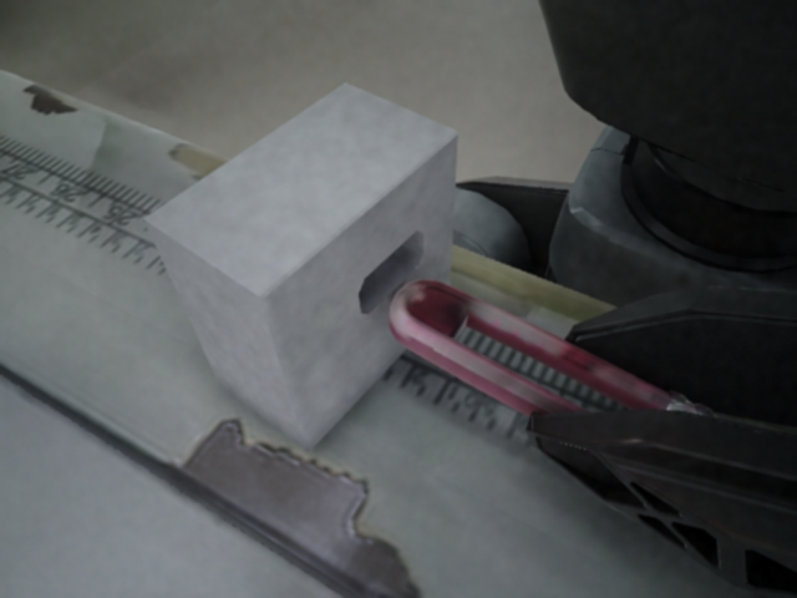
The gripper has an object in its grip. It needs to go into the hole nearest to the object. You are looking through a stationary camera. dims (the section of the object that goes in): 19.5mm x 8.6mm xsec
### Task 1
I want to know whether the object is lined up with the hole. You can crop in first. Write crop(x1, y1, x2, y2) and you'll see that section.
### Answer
crop(220, 110, 650, 540)
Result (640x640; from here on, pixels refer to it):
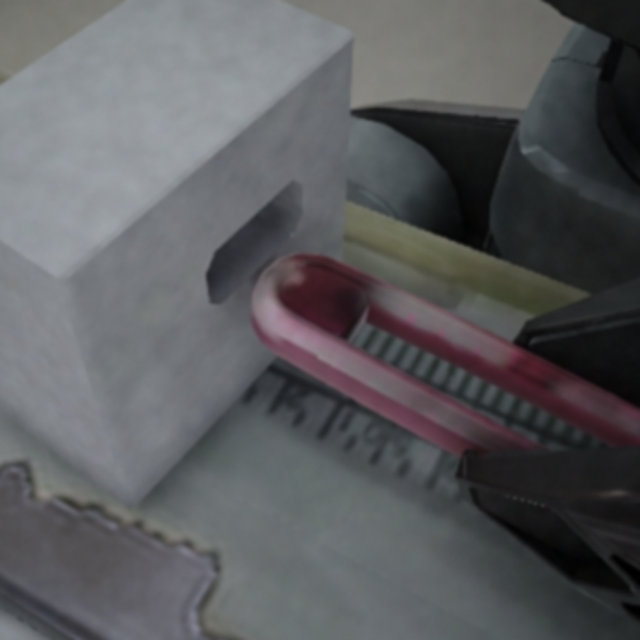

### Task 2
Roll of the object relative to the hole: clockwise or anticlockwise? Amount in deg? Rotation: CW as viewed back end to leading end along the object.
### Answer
5 degrees clockwise

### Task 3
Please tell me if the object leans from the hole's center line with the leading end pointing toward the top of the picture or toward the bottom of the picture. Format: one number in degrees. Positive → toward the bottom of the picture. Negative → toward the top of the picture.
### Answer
3

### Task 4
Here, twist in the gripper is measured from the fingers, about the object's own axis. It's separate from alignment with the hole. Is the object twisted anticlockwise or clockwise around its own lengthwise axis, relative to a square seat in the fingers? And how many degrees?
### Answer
6 degrees clockwise

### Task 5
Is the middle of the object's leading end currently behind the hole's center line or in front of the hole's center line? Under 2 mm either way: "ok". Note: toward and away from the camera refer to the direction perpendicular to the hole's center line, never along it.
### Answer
Behind

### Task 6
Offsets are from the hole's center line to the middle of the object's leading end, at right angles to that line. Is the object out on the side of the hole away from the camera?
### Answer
Yes

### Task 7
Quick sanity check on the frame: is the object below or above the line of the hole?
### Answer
Below

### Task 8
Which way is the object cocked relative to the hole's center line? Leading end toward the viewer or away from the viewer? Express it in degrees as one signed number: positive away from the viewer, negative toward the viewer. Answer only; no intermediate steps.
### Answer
-9

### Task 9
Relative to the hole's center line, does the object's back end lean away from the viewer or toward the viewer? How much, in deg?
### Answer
9 degrees away
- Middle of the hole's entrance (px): (256, 242)
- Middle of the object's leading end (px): (262, 281)
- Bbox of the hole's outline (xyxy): [205, 181, 302, 303]
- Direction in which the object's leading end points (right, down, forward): [-0.85, -0.44, 0.28]
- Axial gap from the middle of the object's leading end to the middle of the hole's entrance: 2.3 mm
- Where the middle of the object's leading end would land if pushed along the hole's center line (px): (251, 274)
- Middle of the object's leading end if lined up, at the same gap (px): (268, 248)
